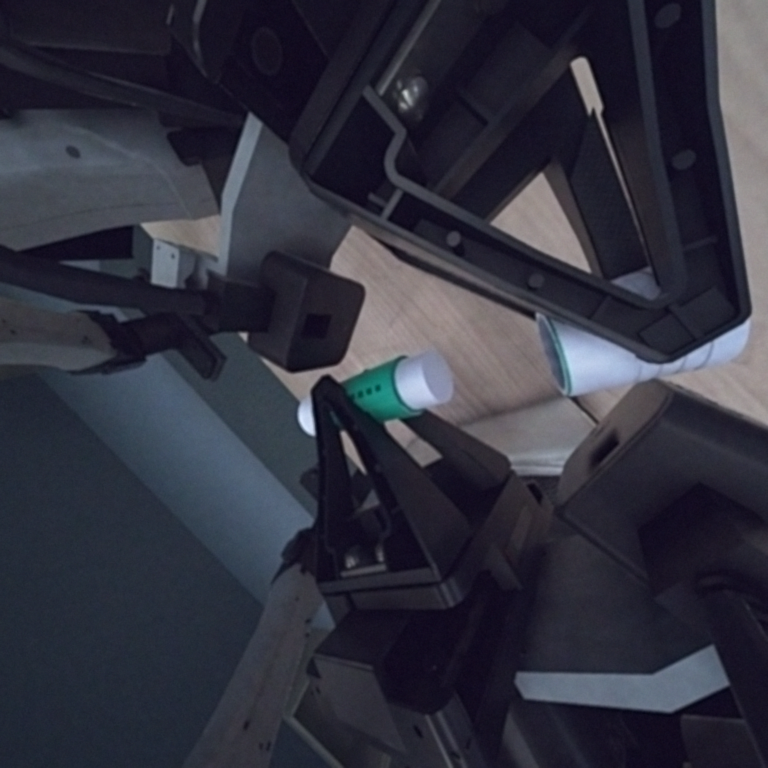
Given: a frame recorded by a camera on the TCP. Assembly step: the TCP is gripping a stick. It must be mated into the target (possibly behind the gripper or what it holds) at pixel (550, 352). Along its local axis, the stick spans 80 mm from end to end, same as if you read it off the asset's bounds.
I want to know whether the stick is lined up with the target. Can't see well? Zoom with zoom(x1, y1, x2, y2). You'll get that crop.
zoom(240, 110, 630, 500)
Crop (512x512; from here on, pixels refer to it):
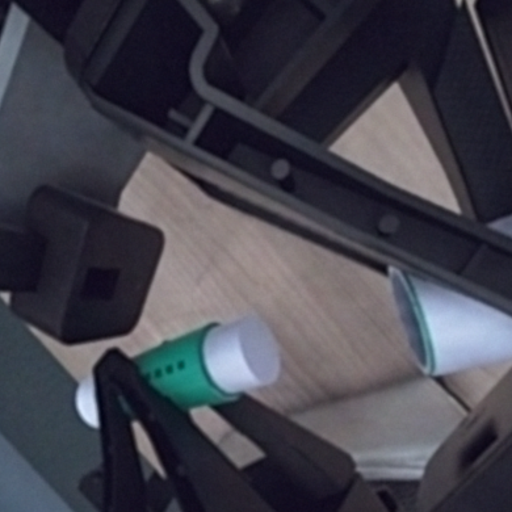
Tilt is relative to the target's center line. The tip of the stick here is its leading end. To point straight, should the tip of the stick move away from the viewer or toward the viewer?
away
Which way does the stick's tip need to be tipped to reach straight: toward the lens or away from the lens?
Away from the lens, by 15°.
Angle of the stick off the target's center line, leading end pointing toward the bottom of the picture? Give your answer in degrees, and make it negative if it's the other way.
-1
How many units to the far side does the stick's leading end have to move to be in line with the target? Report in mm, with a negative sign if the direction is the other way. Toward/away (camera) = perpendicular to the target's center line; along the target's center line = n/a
-9
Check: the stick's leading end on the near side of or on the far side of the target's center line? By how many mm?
Far side, 9 mm
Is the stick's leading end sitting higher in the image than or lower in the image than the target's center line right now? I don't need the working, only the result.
Higher
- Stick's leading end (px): [260, 348]
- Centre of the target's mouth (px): [407, 318]
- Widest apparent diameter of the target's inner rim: 105 px
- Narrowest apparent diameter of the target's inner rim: 17 px
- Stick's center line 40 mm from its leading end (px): [163, 380]
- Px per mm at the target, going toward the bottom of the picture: 4.9
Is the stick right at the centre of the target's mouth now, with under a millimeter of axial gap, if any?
No
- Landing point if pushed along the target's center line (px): [397, 306]
